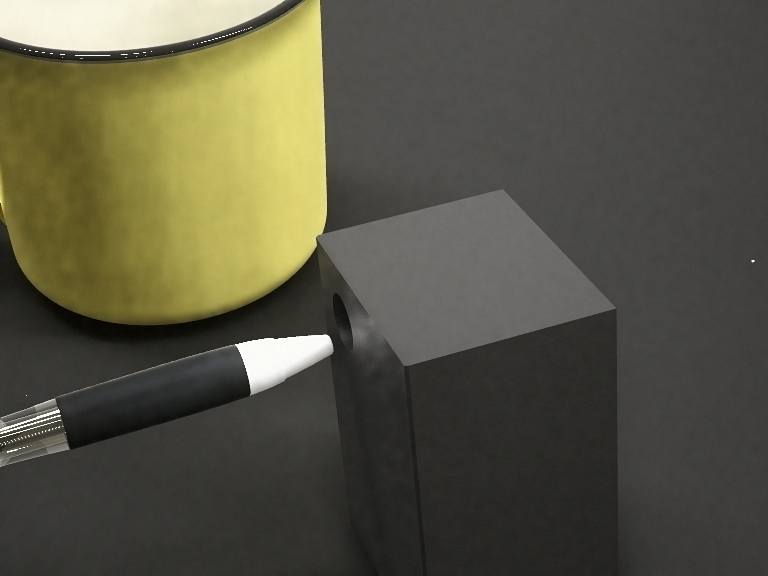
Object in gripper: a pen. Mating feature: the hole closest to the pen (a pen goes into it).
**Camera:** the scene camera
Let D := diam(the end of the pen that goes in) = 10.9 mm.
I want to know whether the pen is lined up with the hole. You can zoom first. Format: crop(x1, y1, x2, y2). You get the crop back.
crop(140, 190, 370, 420)
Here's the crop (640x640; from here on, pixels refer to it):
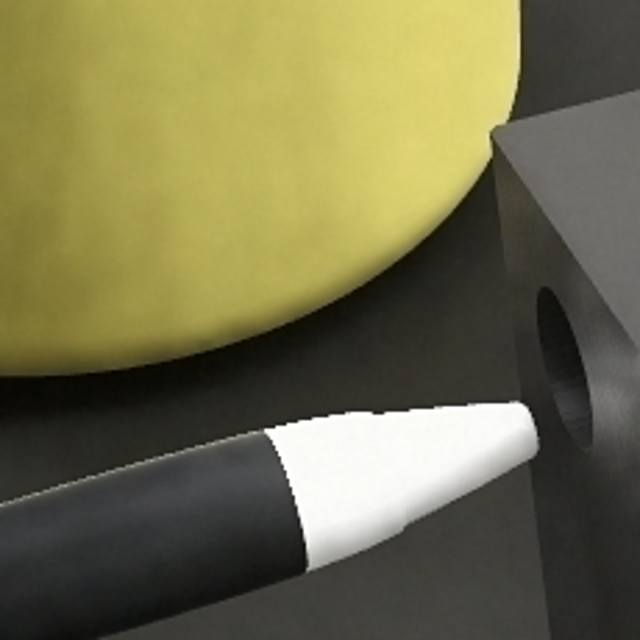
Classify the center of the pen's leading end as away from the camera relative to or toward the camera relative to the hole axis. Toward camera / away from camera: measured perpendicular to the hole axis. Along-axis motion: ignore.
Away
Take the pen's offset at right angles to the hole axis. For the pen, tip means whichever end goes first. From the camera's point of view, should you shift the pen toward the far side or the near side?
The near side
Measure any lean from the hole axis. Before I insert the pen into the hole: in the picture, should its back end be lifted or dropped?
Lifted
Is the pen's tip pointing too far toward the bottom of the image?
No
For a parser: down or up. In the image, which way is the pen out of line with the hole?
down
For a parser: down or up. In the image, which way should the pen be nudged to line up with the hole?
up
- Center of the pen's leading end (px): (530, 428)
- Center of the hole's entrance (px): (564, 368)
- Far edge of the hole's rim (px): (546, 373)
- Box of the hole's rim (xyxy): [536, 285, 593, 451]
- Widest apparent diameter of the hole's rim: 170 px
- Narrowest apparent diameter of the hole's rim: 38 px
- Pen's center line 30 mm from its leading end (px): (123, 549)
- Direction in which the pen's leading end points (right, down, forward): [0.93, -0.27, 0.25]
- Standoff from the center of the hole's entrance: 0.29 cm
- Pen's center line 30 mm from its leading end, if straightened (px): (120, 538)
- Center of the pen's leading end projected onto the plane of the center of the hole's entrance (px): (568, 417)
